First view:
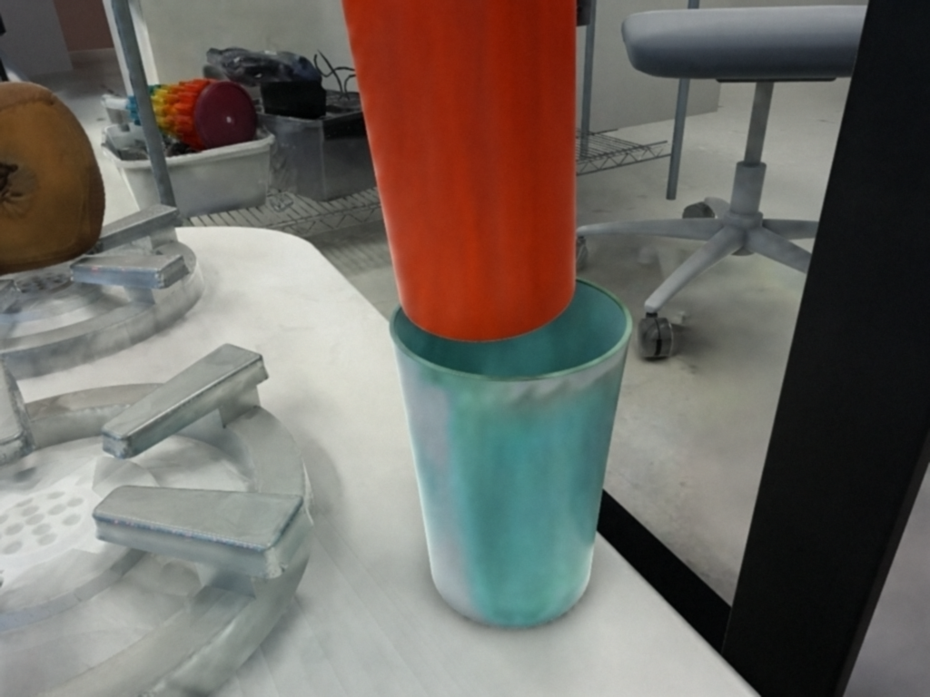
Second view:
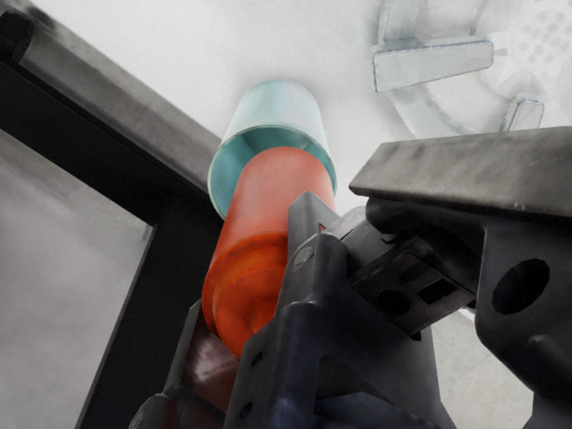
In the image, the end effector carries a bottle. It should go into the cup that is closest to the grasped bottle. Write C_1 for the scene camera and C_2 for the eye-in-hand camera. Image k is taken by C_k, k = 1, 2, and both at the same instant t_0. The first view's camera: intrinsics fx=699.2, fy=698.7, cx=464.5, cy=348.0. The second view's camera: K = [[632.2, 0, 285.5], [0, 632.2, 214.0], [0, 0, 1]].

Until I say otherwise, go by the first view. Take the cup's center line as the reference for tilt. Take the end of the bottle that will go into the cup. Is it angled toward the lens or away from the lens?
Away from the lens
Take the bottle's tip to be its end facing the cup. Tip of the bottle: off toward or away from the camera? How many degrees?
Away, 8.8°
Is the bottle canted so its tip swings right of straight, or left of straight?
Right
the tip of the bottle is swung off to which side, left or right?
right
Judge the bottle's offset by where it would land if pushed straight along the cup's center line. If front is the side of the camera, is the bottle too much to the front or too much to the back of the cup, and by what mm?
Too much to the back, 1.8 mm.
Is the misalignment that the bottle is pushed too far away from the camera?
Yes
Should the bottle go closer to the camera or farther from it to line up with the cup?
Closer
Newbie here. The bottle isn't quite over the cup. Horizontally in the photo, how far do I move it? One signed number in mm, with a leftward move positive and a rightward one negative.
-4.2 mm
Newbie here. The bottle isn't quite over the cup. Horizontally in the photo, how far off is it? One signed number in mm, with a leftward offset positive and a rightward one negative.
+4.2 mm
